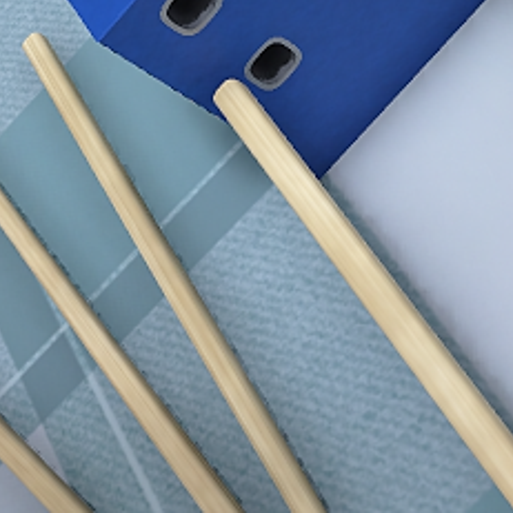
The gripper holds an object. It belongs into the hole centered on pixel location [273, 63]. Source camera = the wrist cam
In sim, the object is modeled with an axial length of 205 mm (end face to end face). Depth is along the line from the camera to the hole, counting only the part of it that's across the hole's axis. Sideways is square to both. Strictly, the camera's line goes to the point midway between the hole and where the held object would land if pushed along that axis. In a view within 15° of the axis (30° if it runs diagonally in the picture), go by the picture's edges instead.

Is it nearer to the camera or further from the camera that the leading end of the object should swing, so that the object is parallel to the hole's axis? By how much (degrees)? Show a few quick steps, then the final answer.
If it were straight, the object would be seen about 44° from end-on
It's seen about 44° from end-on
Its tail end leans 44 - 44 = 0°
Final answer: 0°
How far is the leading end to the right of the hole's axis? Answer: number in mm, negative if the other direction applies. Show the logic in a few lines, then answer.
Leading end at (228, 92), hole at (273, 63)
Gap along the axis ≈ 2.7 mm
Pushed straight in, it lands at (221, 82)
Its miss has a component of 52.1 px to the left
Scale that way ≈ 6.19 px/mm
Offset = 52.1 / 6.19 = 8.4 mm
Final answer: -8.4
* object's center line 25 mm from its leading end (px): (299, 186)
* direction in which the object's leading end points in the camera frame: [-0.44, -0.57, 0.70]
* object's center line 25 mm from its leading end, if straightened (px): (300, 184)
